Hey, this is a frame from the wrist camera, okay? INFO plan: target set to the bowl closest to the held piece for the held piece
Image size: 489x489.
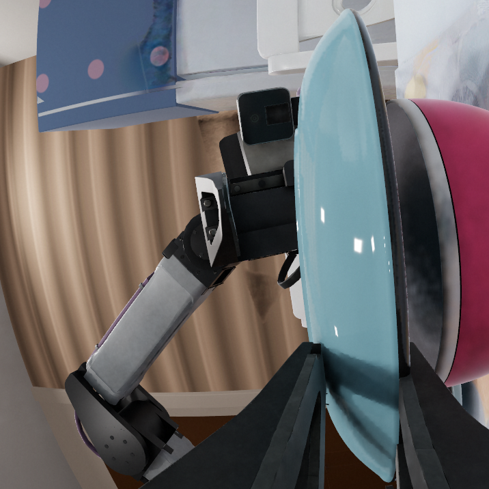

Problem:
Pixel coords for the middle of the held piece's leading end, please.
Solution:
(357, 246)
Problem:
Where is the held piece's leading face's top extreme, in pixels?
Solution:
(342, 43)
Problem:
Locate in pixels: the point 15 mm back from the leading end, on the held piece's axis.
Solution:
(320, 249)
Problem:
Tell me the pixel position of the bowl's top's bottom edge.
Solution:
(408, 384)
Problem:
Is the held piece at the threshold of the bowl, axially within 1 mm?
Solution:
No
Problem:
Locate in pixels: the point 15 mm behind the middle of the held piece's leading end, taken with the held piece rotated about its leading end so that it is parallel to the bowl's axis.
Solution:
(320, 249)
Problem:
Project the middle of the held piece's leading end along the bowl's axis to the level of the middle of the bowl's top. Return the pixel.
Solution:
(397, 242)
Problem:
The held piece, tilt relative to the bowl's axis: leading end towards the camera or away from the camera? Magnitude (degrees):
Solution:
1 degree towards
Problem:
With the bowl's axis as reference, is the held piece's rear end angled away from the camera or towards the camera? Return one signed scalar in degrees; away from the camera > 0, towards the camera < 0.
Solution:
1
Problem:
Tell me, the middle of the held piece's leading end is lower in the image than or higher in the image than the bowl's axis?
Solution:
Higher
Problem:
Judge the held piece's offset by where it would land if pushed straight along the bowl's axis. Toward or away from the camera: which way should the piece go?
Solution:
Away from the camera
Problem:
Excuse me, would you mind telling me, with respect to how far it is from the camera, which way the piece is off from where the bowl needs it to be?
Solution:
Too near the camera
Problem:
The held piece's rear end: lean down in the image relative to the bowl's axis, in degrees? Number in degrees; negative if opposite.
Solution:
-1
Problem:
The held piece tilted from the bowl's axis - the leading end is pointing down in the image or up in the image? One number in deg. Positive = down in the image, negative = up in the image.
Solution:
1
